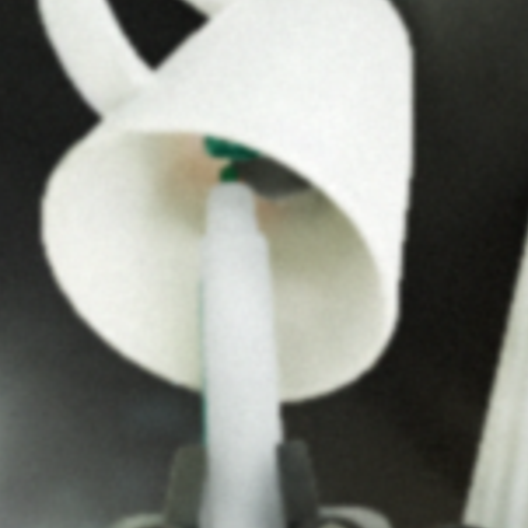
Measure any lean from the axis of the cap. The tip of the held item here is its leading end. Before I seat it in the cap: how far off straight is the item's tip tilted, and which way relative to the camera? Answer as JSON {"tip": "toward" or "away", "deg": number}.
{"tip": "away", "deg": 15}
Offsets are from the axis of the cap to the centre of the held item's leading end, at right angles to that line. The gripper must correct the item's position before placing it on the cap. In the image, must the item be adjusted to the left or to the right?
To the right
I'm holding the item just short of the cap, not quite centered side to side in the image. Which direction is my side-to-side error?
Leftward.
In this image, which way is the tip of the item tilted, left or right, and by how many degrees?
Left, 4 degrees
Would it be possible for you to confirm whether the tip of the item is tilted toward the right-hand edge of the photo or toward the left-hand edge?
It is tilted toward the left-hand edge.
